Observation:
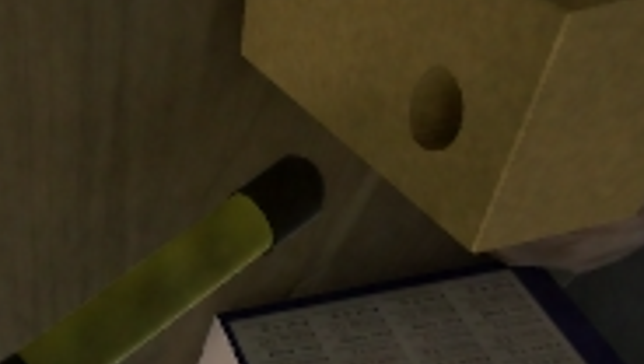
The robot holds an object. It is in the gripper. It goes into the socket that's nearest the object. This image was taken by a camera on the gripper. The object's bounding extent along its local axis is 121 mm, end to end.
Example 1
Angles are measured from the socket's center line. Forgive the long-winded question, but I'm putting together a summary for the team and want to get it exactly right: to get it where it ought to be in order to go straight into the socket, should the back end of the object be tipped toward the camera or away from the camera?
Away
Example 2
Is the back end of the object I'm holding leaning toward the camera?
Yes.
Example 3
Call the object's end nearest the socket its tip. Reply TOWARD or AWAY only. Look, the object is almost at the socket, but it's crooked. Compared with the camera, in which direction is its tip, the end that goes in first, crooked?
AWAY
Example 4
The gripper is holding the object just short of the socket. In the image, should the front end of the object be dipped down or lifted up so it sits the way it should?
down
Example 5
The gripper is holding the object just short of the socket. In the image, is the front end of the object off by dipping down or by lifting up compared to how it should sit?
up
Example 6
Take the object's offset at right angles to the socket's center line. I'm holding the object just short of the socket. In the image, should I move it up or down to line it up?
up
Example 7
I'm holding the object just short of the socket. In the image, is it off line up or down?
down
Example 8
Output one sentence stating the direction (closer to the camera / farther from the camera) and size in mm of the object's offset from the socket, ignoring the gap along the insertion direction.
The object is 1.7 mm closer to the camera.
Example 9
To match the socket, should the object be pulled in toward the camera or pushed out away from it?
Pushed out
